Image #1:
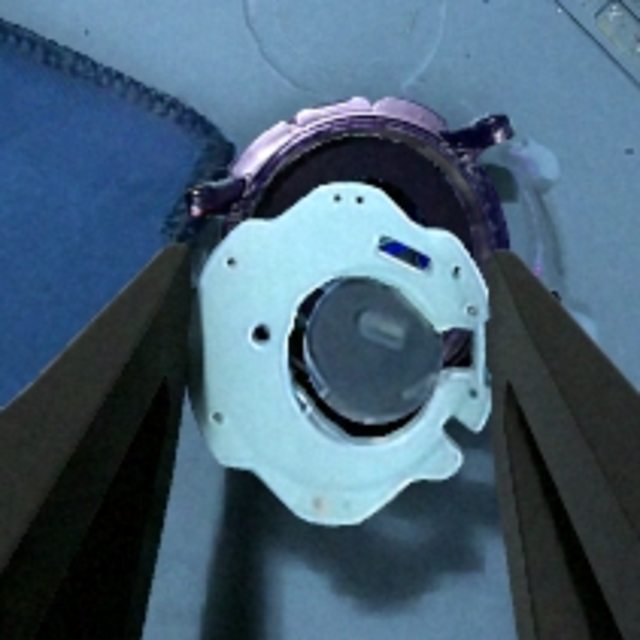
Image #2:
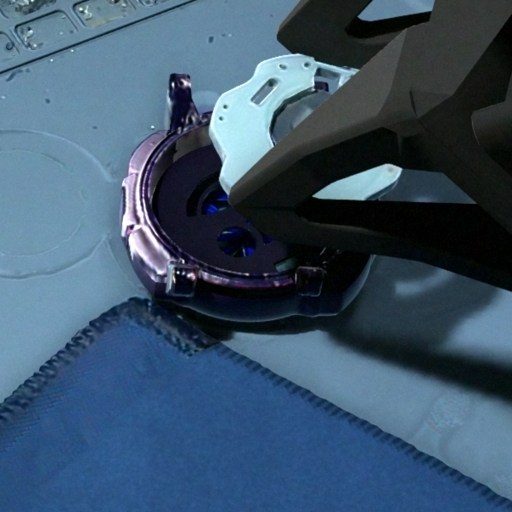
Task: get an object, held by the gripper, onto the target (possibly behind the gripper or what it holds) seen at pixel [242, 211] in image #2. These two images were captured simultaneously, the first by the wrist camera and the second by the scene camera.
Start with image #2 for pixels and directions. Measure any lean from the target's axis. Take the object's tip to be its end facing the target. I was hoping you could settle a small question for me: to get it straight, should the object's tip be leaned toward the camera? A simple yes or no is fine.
Yes
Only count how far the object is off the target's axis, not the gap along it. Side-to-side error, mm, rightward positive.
11 mm
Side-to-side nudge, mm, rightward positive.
-11 mm
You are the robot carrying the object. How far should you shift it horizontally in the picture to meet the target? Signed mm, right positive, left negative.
-11 mm
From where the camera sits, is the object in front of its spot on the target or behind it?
in front
